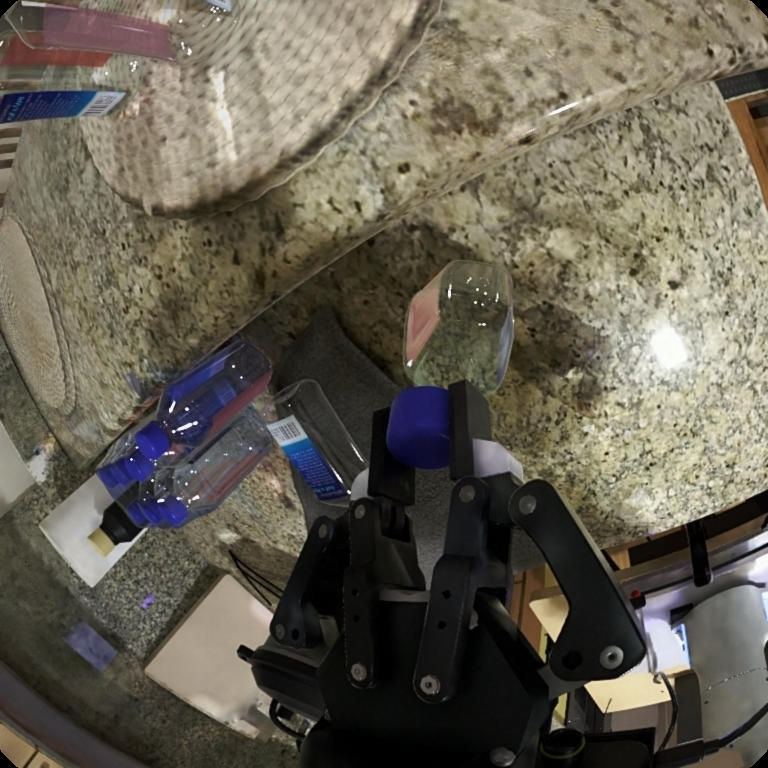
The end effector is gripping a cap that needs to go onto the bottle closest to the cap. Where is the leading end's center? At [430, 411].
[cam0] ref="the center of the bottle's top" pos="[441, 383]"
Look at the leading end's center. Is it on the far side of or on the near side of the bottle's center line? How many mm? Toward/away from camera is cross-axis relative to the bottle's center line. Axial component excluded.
1.9 mm to the far side

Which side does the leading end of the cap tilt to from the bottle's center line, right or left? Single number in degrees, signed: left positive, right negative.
13

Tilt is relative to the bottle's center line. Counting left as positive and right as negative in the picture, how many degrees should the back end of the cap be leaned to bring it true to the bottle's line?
13°

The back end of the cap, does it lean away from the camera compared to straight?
Yes

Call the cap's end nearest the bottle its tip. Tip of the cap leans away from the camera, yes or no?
No
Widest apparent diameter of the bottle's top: 56 px
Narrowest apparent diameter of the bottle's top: 49 px
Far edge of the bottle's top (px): [431, 405]
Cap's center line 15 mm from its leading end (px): [426, 442]
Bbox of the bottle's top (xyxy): [413, 356, 469, 407]
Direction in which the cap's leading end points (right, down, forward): [0.17, -0.73, 0.66]
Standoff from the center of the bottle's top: 21.6 mm
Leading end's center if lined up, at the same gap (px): [430, 407]
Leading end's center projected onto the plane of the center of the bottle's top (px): [440, 386]
